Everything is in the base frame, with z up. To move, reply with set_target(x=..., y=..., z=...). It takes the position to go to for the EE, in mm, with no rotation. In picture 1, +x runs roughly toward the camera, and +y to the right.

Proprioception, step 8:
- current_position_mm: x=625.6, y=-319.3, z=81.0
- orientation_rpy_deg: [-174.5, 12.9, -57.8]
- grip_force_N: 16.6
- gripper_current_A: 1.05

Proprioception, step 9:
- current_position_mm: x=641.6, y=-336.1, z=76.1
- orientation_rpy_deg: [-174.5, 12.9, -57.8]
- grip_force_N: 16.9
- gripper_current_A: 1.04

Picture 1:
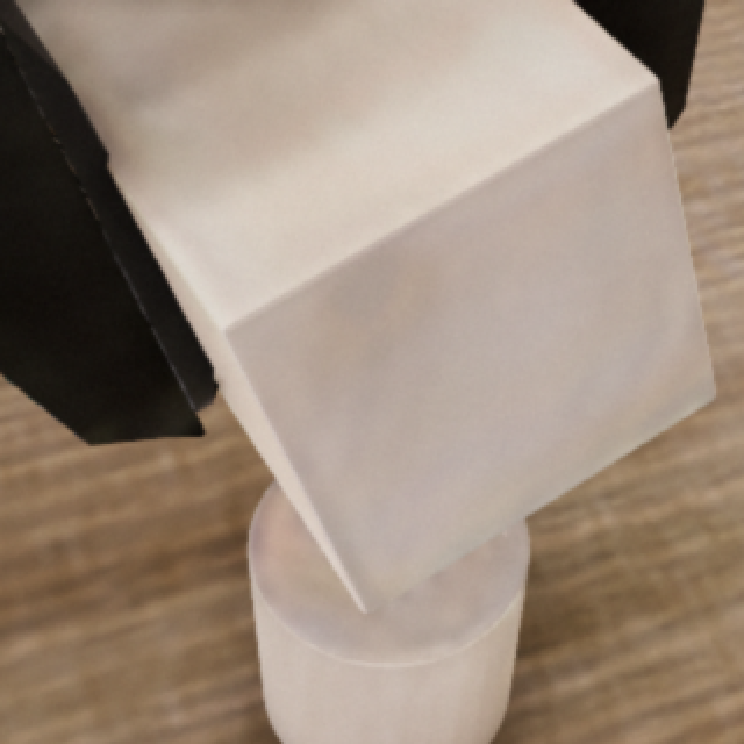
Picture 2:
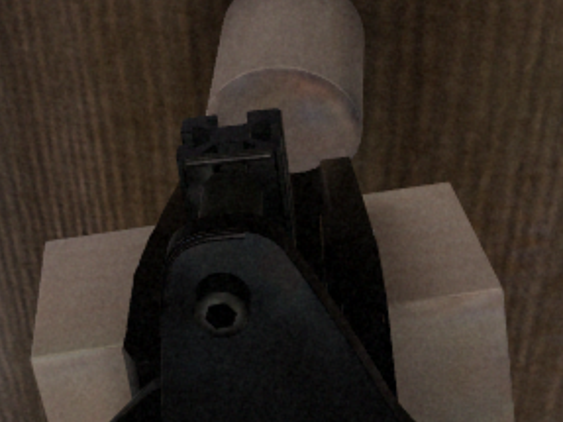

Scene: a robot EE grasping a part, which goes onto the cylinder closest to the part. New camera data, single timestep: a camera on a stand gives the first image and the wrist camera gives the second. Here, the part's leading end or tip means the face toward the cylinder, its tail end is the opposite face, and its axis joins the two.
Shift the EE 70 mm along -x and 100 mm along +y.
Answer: set_target(x=571.6, y=-236.1, z=76.1)
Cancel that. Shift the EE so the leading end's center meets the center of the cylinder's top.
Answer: set_target(x=640.1, y=-333.2, z=33.3)
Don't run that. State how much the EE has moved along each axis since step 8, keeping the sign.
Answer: x=16.0, y=-16.8, z=-4.9
